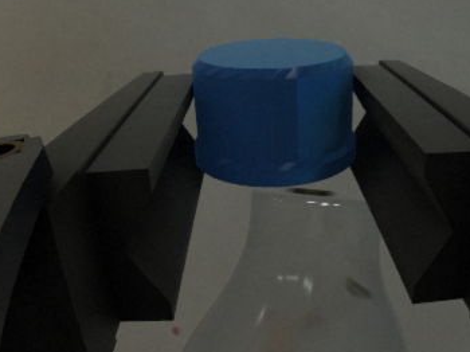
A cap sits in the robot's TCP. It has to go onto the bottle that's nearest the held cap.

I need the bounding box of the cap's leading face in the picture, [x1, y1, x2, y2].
[195, 124, 355, 188]
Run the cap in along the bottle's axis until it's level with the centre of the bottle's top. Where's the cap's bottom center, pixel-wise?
[272, 188]
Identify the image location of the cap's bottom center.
[275, 151]
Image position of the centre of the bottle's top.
[317, 195]
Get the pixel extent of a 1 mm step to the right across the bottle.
5.2
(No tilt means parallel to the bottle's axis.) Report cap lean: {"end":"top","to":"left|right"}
{"end":"top","to":"left"}
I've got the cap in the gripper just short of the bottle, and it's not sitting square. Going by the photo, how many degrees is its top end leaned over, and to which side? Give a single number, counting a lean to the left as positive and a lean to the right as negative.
5.8°
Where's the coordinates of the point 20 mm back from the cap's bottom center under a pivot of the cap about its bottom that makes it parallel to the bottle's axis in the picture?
[284, 55]
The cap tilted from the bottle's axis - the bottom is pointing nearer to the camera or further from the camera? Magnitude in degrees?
further, 22.0°
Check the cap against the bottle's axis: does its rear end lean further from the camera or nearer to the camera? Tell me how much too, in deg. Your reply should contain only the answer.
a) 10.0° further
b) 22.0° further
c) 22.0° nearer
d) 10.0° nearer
c
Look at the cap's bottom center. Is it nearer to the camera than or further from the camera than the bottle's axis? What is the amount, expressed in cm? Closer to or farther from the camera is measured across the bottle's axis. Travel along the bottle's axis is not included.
Can't tell exactly from this view: somewhere between 0.30 cm further and 1.40 cm further. I'd look again from closer, or from another side.
